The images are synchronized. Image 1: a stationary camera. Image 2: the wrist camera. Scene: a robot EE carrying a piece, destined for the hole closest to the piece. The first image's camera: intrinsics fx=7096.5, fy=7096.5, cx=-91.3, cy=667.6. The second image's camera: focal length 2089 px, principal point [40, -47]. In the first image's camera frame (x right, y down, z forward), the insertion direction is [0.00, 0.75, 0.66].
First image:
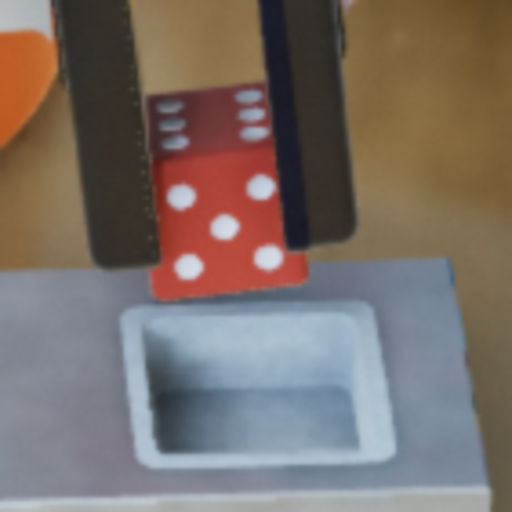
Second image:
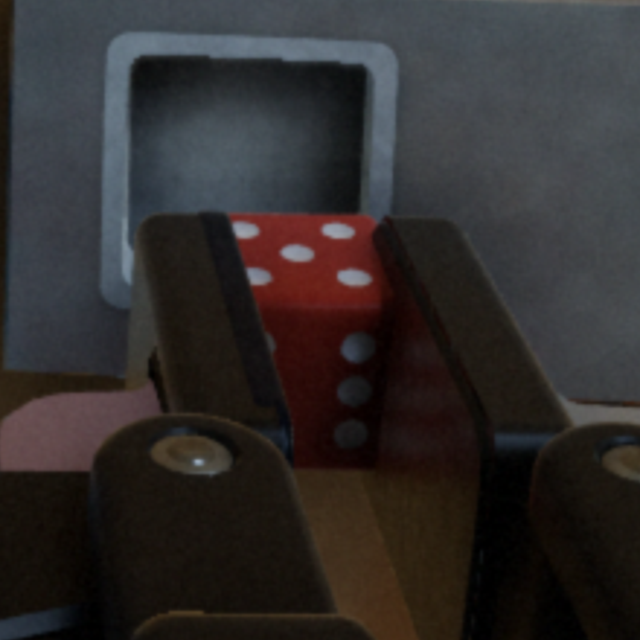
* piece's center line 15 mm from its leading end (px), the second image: [304, 388]
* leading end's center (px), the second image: [278, 291]
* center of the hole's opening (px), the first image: [256, 383]
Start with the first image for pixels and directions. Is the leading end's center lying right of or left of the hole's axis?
left
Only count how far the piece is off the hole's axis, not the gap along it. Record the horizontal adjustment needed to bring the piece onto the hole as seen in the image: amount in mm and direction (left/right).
3 mm right
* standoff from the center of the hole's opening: 10 mm
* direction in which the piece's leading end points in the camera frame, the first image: [0.12, 0.84, 0.52]
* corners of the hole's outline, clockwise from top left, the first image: [139, 318], [355, 311], [377, 449], [156, 456]
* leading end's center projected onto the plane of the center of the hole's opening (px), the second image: [274, 252]
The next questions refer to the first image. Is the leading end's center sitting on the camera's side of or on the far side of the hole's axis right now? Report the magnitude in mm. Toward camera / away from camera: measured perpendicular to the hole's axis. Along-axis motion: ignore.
far side, 6 mm
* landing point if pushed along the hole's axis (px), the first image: [223, 340]
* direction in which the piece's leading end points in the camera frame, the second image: [-0.03, -0.34, 0.94]
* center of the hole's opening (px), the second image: [246, 177]
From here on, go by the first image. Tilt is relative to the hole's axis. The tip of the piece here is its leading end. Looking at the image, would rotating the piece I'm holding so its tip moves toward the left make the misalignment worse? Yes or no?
No
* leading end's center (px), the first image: [226, 259]
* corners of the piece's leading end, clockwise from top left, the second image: [190, 207], [377, 209], [362, 372], [181, 370]
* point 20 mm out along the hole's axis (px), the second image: [250, 249]
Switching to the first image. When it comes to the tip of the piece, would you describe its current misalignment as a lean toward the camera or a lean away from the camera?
Toward
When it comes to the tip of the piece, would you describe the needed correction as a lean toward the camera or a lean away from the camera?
Away
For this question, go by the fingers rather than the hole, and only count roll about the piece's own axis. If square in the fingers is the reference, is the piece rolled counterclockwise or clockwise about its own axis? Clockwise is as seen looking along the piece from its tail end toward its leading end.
counterclockwise
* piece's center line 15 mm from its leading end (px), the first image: [212, 123]
